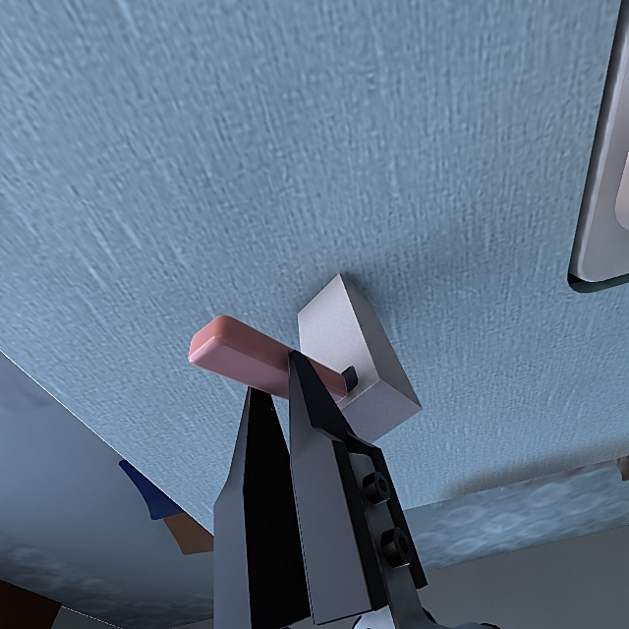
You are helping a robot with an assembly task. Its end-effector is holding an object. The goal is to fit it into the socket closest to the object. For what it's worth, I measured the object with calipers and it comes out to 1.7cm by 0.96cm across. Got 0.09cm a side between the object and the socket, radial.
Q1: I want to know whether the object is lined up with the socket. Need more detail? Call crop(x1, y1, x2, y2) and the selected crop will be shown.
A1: crop(190, 220, 420, 450)
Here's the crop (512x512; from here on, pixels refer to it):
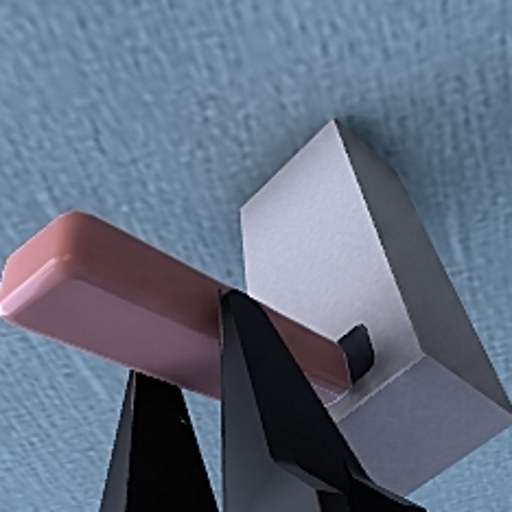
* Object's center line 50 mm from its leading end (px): (79, 281)
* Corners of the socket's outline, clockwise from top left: (292, 377), (364, 318), (377, 364), (299, 425)
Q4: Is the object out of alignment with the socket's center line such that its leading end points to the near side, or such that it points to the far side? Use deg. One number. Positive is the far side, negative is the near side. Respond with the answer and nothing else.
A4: 12
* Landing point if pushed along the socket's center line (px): (323, 391)
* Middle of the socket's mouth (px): (332, 371)
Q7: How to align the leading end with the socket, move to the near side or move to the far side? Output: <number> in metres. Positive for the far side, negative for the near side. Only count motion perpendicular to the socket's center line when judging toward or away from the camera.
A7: 0.0006
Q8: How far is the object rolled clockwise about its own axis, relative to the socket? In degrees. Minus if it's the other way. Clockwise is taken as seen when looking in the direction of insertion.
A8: 11
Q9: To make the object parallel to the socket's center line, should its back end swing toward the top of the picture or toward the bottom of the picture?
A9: Up
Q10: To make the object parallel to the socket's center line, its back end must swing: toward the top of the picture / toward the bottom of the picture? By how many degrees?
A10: Up, 5 degrees
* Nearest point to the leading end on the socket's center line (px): (326, 367)
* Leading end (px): (317, 388)
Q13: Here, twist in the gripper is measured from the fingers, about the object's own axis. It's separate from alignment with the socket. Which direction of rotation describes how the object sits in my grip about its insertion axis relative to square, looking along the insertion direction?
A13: Clockwise
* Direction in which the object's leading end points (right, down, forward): [0.65, 0.44, 0.62]
